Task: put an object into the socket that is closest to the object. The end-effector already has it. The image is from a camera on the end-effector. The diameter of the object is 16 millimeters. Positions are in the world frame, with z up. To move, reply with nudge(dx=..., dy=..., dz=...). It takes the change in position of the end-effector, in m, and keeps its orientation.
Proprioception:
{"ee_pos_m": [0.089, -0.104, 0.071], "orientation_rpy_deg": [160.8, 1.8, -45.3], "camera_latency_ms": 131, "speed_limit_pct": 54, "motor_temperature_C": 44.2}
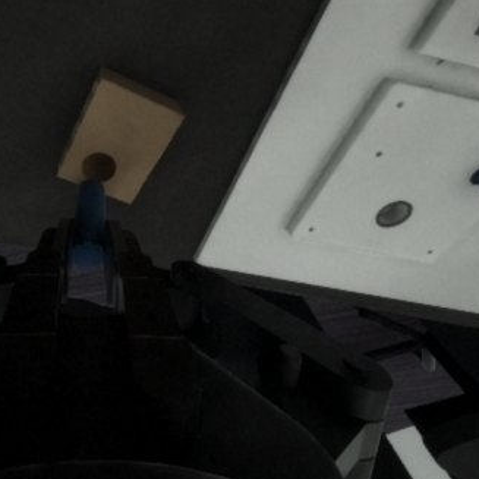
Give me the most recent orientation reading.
[160.8, 1.8, -45.3]
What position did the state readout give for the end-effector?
[0.089, -0.104, 0.071]
